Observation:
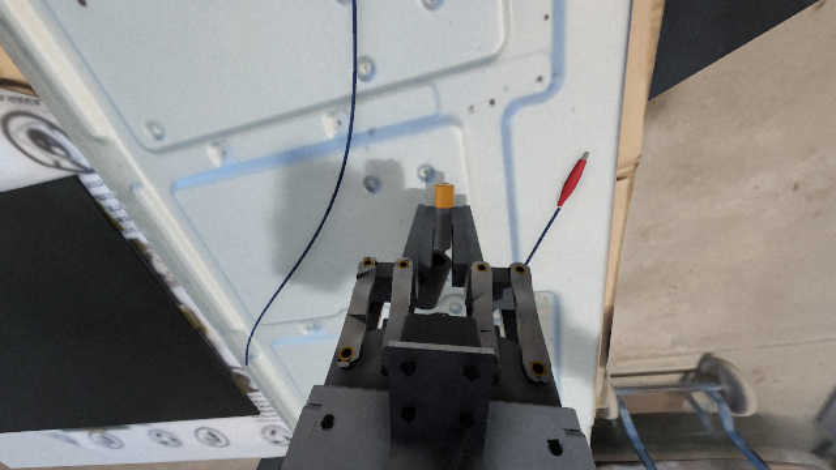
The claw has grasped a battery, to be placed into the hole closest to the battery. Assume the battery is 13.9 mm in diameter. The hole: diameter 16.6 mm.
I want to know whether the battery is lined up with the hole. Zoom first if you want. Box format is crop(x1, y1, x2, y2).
crop(360, 140, 500, 280)
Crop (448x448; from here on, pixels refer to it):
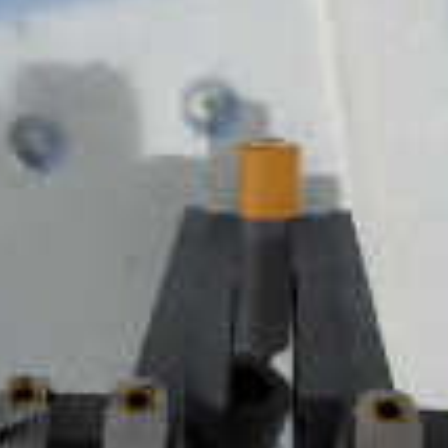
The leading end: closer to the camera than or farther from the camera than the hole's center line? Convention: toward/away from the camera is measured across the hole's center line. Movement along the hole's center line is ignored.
farther
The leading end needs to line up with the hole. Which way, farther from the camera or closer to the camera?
closer
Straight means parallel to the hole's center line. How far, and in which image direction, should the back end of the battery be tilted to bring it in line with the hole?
16° to the right
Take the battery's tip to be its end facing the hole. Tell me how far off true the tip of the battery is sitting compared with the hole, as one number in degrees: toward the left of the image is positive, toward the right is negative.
-16°
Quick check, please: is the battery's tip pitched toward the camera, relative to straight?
Yes
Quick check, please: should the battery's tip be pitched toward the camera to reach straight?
No
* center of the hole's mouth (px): [240, 380]
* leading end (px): [262, 347]
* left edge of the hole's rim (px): [206, 368]
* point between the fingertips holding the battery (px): [265, 256]
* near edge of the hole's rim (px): [233, 398]
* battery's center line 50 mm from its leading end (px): [269, 138]
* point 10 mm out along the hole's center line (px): [252, 344]
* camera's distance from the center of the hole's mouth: 19.6 cm
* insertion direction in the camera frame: [-0.26, 0.86, 0.43]
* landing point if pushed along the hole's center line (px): [256, 363]
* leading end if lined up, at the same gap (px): [245, 364]
